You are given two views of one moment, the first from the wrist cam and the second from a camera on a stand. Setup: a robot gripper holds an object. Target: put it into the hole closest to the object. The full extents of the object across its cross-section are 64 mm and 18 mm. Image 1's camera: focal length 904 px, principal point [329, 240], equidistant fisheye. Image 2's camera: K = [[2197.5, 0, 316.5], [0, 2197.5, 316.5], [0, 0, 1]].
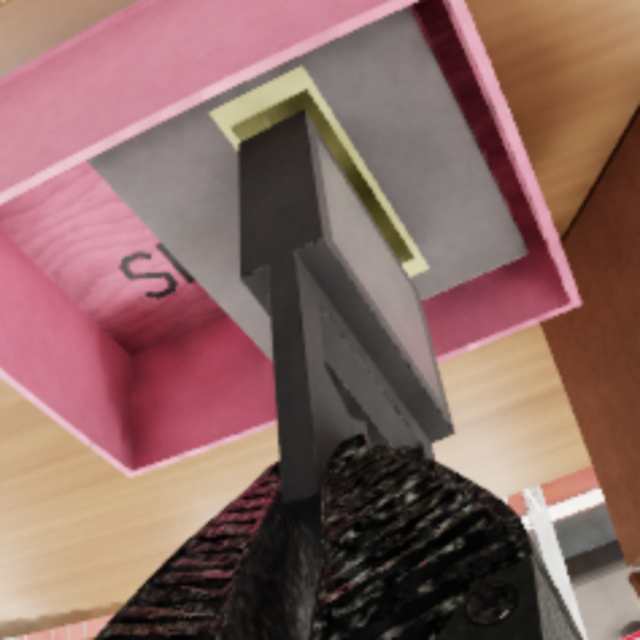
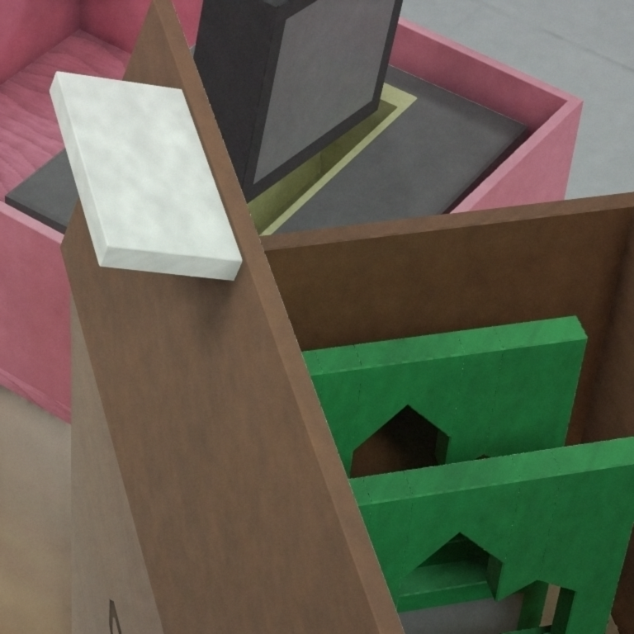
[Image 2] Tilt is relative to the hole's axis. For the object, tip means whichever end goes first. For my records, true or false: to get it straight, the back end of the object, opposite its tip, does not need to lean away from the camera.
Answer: True

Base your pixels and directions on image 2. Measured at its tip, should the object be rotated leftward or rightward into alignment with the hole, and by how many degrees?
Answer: Rightward, 6°

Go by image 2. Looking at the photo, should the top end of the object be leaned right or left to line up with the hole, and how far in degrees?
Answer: Left, 6°

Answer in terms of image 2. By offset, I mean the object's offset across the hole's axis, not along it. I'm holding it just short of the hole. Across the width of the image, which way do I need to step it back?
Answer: To the right.

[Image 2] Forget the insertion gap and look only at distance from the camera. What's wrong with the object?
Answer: Too close to the camera.

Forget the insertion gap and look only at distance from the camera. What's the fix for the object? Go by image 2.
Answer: Move it away from the camera.
